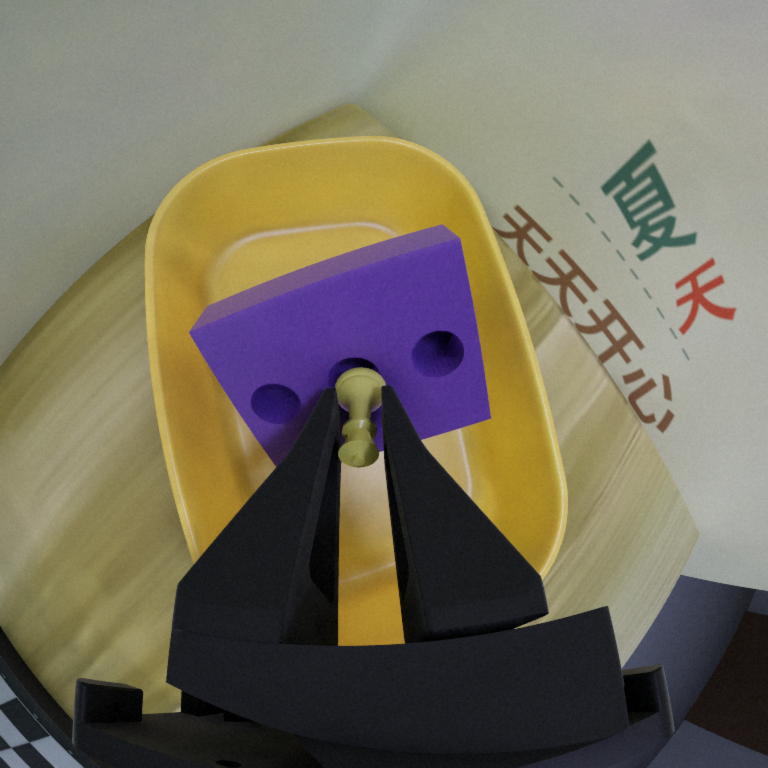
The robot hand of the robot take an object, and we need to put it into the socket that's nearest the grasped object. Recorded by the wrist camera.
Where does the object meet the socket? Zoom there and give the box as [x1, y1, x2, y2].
[270, 330, 460, 520]
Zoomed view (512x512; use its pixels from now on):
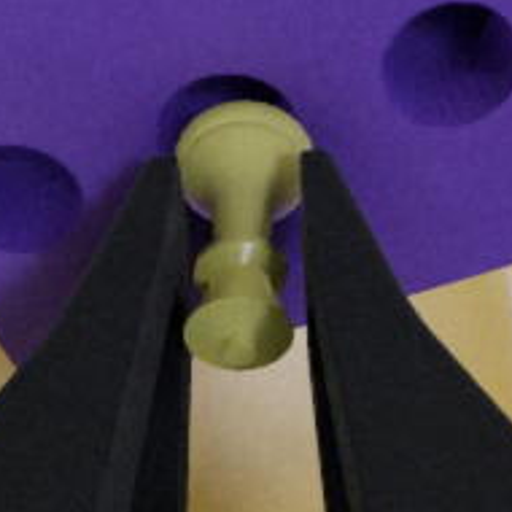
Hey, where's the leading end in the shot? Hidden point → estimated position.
(244, 155)
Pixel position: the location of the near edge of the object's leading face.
(239, 97)
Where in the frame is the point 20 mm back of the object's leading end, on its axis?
(244, 262)
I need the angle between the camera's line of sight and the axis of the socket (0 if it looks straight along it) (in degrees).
34.9
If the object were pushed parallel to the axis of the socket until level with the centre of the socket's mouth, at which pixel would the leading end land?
(243, 146)
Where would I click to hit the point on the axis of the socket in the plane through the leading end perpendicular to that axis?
(227, 144)
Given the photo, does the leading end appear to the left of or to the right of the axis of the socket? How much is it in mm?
2.0 mm right
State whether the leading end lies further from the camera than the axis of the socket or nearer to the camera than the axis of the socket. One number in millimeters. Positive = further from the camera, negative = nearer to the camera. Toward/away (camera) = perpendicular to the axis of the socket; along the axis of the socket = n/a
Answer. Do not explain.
1.9
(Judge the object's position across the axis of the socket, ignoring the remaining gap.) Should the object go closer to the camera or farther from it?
Closer
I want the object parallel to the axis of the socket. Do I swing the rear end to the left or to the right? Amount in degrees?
3.5° right
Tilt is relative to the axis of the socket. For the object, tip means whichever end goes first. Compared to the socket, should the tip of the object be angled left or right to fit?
Left.
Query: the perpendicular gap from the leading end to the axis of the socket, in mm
2.8
